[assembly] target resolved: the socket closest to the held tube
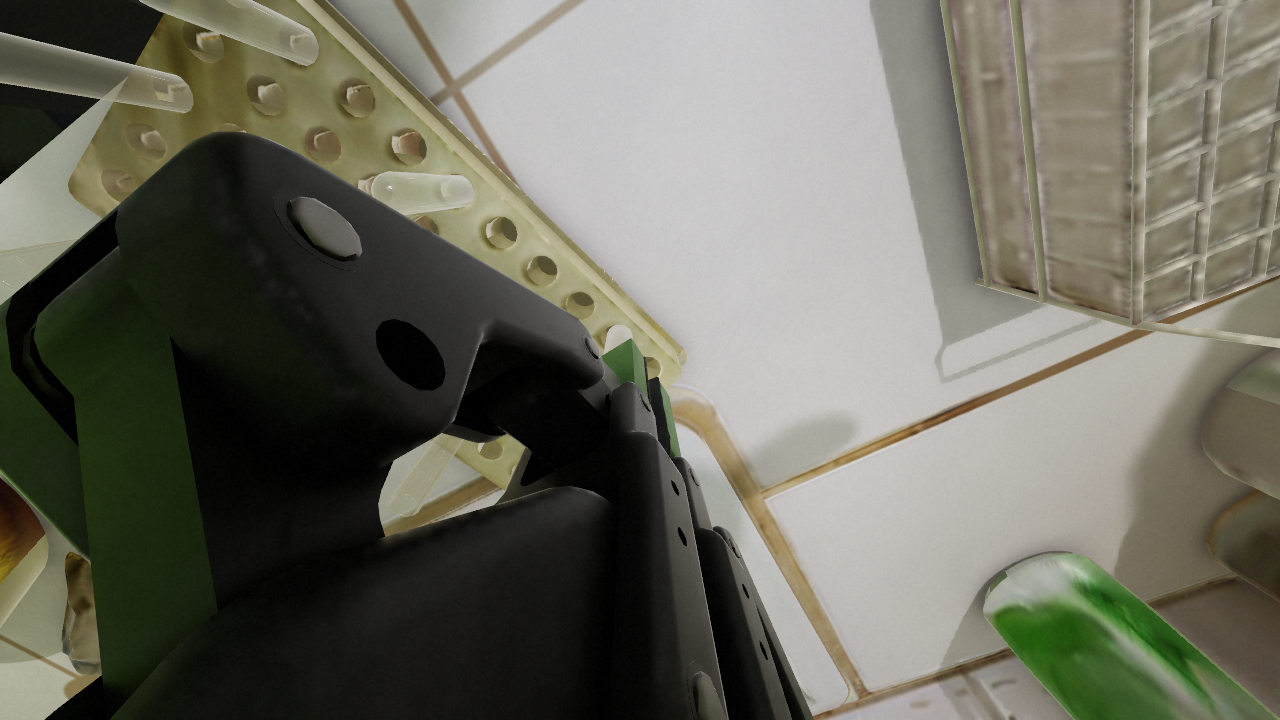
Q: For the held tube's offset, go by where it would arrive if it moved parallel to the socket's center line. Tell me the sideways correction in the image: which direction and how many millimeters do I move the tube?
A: Left, 2.0 mm
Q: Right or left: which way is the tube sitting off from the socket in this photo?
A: right
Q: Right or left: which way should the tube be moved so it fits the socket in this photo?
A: left
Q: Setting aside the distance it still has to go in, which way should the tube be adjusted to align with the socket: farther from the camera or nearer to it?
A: Farther
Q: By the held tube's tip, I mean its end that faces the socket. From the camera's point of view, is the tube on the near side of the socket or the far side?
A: The near side.
